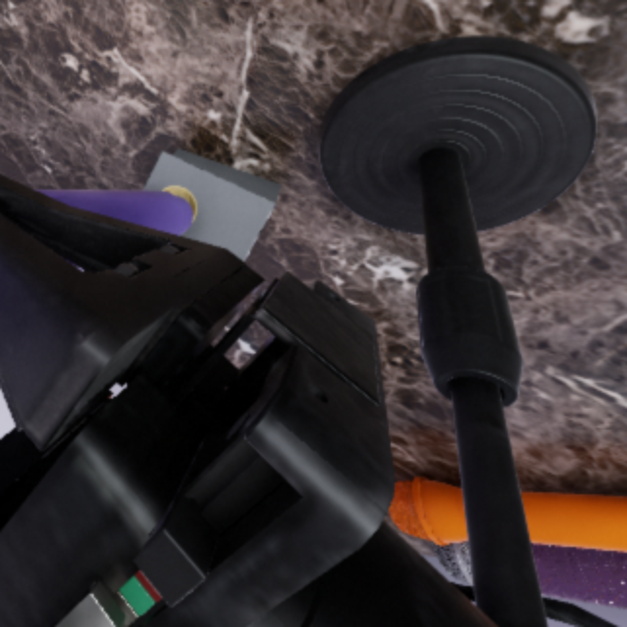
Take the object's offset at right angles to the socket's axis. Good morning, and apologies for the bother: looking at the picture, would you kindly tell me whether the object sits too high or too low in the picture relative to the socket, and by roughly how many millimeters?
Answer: Too low, by 5 mm

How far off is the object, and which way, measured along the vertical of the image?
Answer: 5 mm toward the bottom

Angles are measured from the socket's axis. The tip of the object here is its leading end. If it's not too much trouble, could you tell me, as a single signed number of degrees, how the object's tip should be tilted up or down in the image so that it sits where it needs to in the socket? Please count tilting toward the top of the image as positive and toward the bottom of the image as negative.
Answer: -6°

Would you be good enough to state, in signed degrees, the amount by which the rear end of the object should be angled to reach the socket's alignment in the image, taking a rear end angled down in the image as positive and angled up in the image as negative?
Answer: -6°

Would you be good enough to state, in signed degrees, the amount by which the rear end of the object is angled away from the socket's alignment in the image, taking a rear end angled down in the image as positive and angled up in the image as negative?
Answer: +6°

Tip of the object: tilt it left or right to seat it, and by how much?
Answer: Left by 11°

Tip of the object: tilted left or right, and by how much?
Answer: Right by 11°

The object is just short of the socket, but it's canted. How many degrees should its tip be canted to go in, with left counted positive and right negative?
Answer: +11°
